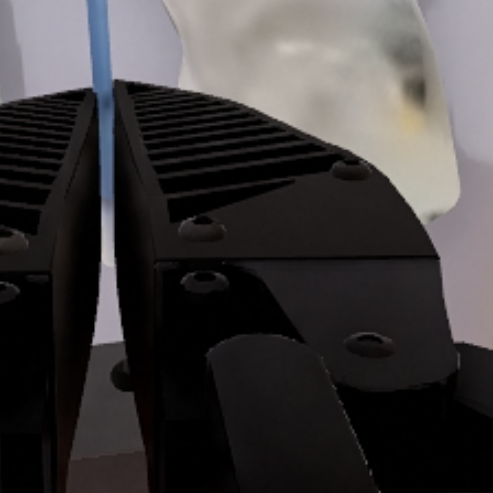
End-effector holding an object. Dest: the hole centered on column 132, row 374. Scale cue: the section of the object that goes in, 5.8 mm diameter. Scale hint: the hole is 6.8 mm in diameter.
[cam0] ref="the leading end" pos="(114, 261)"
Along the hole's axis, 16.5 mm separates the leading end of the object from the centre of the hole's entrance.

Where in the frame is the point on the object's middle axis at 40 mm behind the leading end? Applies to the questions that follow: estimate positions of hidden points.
(98, 40)

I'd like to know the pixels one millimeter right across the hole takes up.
6.6

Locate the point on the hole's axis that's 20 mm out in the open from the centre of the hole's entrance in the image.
(113, 280)

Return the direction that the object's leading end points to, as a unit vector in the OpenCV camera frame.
[0.03, 0.75, 0.66]

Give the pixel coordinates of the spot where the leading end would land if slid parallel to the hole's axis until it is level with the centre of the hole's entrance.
(129, 336)

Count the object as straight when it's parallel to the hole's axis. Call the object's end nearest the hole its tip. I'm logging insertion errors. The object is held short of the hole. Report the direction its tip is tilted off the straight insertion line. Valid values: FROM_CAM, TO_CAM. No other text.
FROM_CAM

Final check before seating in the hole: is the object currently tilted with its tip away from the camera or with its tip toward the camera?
It is tilted with its tip 5° away from the camera.

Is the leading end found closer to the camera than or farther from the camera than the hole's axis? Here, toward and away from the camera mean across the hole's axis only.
Farther

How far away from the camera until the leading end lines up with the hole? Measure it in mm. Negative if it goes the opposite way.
-7.6
